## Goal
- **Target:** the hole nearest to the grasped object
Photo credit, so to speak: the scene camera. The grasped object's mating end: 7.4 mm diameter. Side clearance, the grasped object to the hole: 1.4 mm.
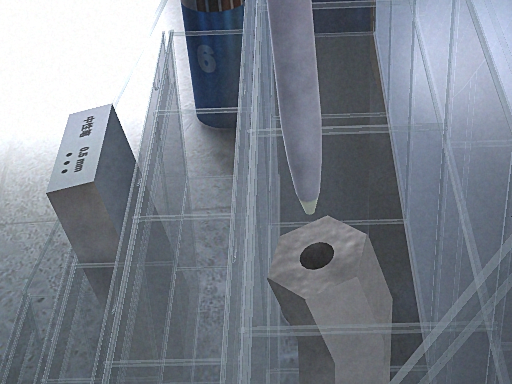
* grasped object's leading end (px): [309, 211]
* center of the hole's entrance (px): [316, 255]
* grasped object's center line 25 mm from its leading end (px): [302, 138]
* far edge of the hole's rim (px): [311, 244]
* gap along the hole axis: 13 mm
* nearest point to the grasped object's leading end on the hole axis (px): [303, 225]
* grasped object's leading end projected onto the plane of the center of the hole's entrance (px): [322, 241]
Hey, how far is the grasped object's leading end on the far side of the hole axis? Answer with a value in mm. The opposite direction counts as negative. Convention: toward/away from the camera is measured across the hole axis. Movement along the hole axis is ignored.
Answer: +4
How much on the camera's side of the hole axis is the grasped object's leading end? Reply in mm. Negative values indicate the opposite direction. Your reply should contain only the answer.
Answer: -4
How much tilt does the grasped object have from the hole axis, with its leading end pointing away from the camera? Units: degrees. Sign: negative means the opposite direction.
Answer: -2
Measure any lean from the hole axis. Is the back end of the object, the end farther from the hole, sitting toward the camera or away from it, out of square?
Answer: Away from it
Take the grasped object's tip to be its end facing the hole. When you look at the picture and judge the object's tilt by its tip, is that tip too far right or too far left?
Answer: The tip is too far left.
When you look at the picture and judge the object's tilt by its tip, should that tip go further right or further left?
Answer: The tip should go further right.
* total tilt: 14 degrees
